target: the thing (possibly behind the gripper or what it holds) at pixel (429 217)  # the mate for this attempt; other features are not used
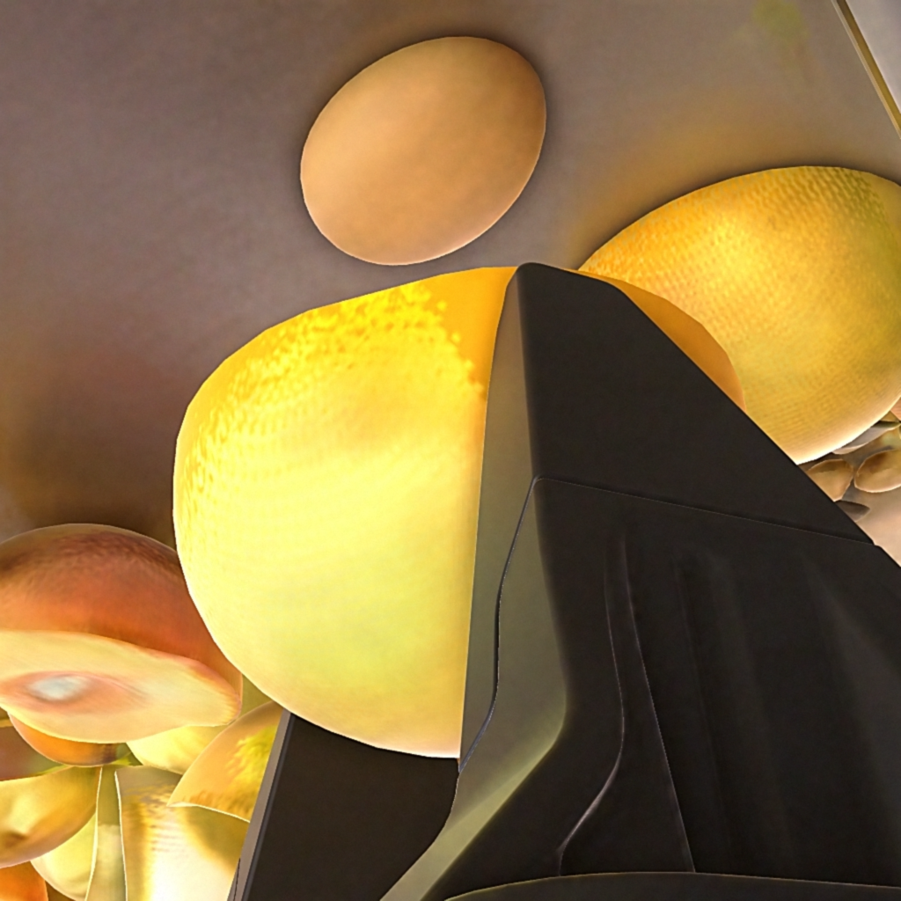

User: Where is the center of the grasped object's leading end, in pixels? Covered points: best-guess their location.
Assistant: (462, 464)

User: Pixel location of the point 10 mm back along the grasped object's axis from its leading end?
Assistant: (470, 535)

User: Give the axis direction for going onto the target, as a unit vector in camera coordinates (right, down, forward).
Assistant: [-0.09, -0.83, 0.55]

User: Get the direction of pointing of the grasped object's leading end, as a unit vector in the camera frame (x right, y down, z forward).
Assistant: [-0.07, -0.79, 0.60]

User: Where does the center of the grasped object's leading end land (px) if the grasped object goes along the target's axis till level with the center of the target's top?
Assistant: (437, 239)

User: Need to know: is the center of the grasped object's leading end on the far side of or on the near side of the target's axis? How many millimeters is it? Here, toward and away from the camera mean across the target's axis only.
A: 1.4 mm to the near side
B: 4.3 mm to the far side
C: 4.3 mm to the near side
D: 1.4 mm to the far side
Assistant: B

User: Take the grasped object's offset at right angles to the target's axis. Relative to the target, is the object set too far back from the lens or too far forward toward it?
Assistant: Too far back from the lens, 4.3 mm.

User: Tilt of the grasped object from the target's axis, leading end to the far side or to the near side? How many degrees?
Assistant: 4 degrees to the far side

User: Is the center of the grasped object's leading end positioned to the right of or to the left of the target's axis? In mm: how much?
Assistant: 0.7 mm right

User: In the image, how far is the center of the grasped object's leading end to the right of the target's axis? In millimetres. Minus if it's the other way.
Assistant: 0.7

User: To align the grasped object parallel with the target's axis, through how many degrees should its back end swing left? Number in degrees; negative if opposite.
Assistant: -1

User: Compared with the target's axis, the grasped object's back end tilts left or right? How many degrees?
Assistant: 1 degree left
